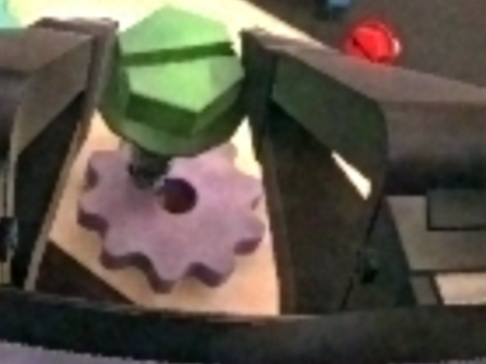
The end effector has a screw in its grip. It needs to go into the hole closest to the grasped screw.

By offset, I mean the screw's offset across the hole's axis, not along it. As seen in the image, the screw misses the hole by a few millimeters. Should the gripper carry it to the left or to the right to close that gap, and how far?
To the right, 10 mm
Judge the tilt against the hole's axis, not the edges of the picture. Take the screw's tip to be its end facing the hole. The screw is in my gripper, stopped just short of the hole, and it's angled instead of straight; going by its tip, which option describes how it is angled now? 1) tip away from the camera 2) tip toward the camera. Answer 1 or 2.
1
